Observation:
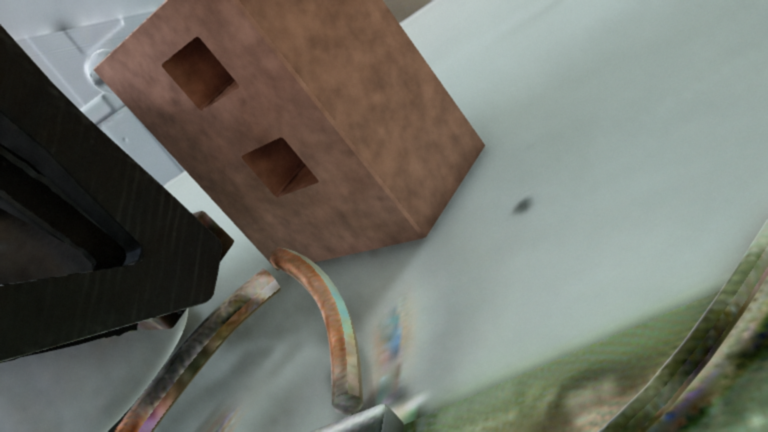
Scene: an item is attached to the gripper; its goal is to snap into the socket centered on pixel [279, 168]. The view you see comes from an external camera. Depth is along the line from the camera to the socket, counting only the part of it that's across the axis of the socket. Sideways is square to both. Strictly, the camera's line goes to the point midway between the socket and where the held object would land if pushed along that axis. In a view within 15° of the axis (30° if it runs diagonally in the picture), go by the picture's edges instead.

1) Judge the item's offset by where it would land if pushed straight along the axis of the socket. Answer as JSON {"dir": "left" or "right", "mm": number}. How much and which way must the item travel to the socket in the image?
{"dir": "right", "mm": 2.8}
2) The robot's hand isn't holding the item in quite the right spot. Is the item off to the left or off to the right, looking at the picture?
It's off to the left.
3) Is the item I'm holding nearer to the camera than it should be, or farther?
It's farther than it should be.
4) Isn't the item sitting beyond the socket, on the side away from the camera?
Yes
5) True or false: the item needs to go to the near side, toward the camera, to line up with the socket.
True
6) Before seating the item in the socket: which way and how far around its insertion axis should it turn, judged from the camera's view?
counterclockwise 3°
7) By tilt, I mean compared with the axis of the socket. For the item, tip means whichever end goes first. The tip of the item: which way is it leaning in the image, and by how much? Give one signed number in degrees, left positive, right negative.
4°
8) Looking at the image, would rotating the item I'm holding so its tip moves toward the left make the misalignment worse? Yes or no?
Yes
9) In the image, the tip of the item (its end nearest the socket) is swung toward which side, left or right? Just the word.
left
